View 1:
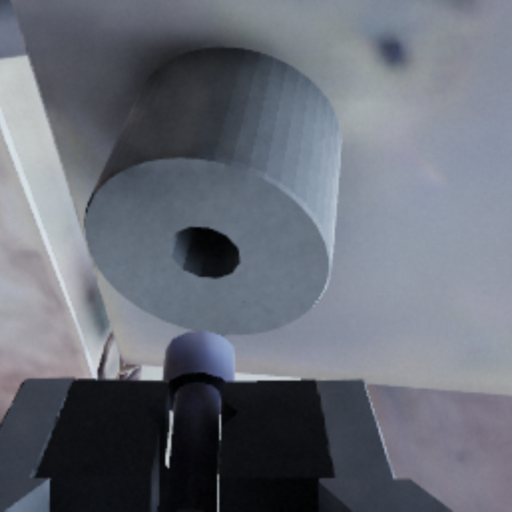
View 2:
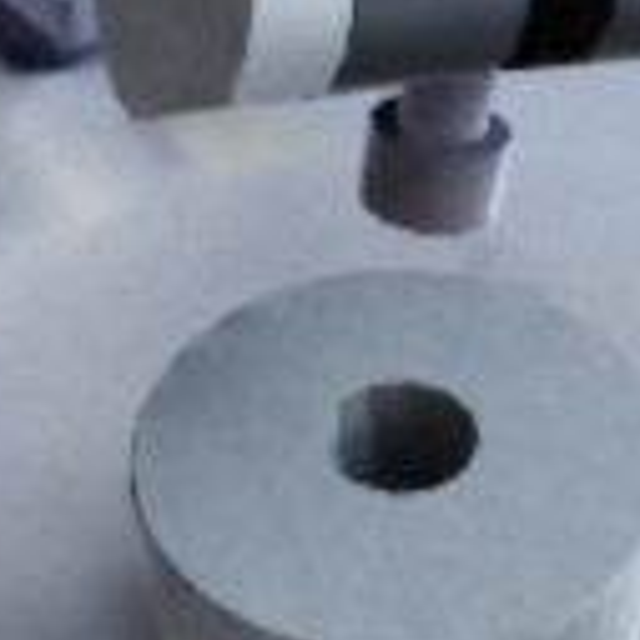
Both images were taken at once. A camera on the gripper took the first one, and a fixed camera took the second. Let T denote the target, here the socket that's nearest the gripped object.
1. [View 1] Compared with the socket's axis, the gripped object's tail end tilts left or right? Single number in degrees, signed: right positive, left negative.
+9
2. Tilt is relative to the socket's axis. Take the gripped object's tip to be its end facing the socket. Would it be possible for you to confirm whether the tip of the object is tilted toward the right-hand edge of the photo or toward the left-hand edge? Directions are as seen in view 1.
It is tilted toward the left-hand edge.
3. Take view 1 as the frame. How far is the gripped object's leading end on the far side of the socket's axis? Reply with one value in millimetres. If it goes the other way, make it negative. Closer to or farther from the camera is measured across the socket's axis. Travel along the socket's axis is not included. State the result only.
-2.8
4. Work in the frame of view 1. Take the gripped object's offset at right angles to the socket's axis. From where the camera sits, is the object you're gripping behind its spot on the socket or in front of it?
In front
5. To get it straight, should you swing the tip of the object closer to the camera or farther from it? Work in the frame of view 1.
closer
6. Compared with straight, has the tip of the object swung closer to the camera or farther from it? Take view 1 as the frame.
farther
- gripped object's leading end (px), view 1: (200, 354)
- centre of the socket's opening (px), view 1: (204, 253)
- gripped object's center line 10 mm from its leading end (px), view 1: (194, 446)
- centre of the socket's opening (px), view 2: (400, 435)
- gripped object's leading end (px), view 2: (427, 200)
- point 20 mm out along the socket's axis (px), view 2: (404, 166)
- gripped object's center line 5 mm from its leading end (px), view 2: (441, 121)
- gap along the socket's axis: 15.4 mm
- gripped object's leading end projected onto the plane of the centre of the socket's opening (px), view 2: (421, 396)
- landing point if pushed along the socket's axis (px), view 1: (226, 244)
